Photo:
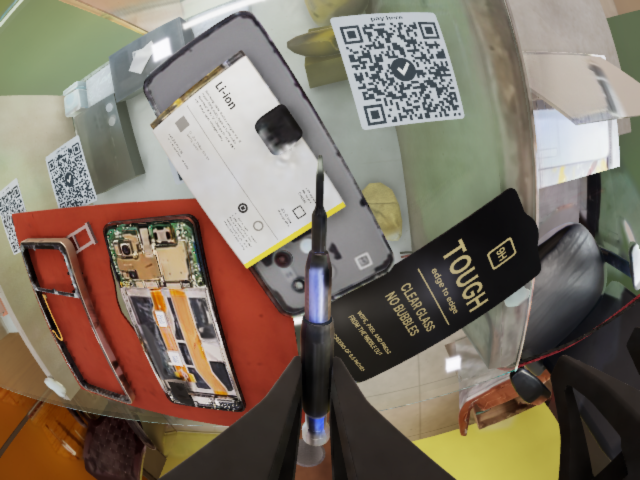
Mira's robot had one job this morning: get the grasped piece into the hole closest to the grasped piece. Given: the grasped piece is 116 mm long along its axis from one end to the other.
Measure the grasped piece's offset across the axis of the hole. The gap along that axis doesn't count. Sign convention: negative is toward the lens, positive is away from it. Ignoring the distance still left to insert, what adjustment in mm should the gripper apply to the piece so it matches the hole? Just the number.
5.5
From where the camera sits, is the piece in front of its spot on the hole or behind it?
in front
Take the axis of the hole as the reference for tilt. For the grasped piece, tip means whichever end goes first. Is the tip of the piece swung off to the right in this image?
Yes.
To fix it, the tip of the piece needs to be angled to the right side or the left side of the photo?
It needs to be angled to the left side.
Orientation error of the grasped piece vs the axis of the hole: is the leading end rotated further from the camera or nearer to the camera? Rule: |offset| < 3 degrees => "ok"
ok
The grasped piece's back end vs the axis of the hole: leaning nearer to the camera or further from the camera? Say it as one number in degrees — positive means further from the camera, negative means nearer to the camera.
0.6
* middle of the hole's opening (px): (307,452)
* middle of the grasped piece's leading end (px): (315,436)
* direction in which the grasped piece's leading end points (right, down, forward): [-0.01, 0.95, 0.32]
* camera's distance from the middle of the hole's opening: 16.8 cm
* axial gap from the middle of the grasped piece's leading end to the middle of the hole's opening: 27.3 mm
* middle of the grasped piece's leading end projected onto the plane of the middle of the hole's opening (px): (312,461)
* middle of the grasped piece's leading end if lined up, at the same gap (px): (309,426)
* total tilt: 3.1 degrees
